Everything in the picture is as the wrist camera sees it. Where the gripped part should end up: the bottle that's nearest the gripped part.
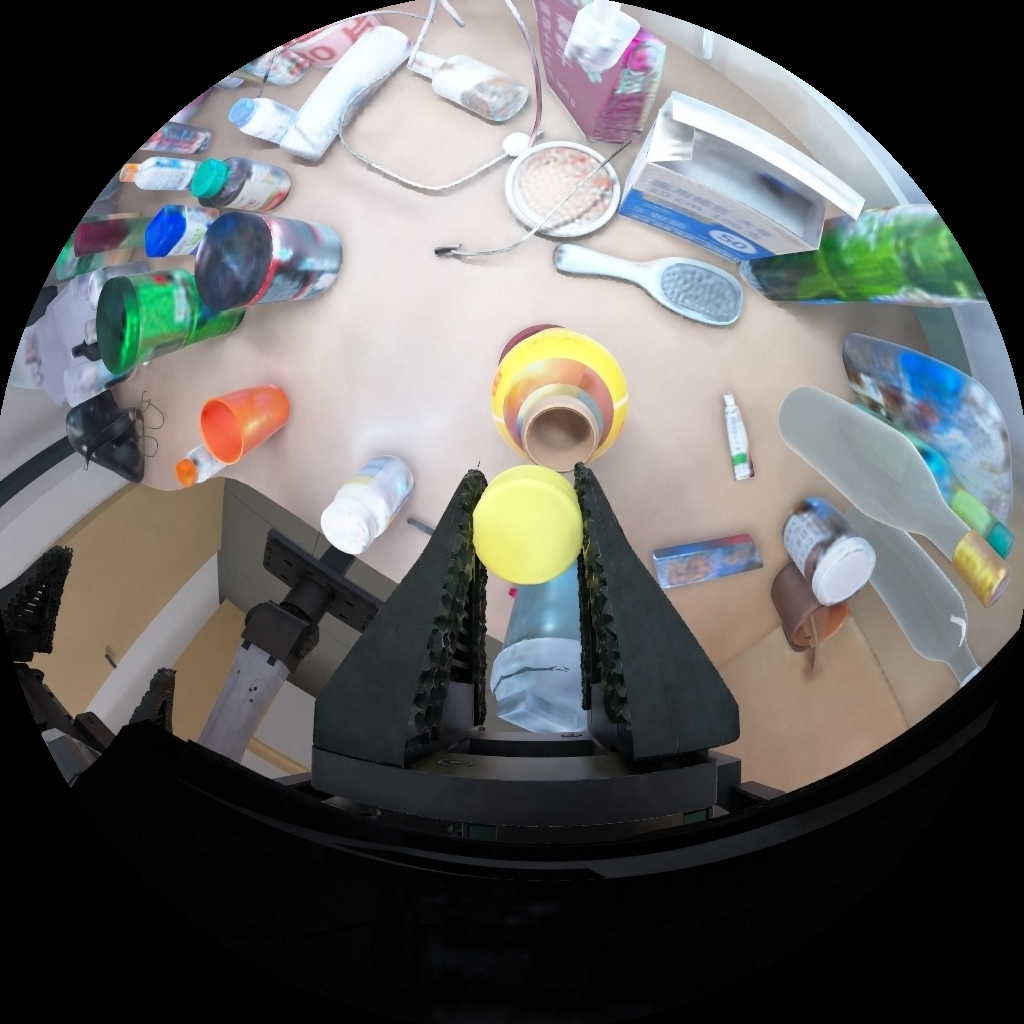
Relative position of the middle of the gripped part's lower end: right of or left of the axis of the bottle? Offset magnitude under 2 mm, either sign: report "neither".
Left
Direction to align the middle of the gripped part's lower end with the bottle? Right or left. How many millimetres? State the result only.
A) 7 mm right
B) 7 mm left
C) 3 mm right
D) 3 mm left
A
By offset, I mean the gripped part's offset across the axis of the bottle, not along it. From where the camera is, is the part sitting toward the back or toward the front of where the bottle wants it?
back
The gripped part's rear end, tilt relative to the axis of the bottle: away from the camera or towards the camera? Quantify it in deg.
Towards, 13 degrees
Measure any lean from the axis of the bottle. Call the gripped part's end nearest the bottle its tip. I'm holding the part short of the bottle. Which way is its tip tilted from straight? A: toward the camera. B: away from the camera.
B
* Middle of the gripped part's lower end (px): (530, 514)
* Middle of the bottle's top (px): (560, 440)
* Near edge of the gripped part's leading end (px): (534, 464)
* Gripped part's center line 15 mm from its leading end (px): (526, 533)
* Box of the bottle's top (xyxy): [523, 404, 596, 473]
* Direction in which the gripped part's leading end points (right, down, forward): [0.11, -0.32, 0.94]
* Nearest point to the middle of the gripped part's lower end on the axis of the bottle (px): (560, 469)
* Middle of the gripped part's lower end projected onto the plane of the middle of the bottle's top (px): (535, 479)
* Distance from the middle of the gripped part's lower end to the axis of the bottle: 17 mm
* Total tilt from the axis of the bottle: 13 degrees
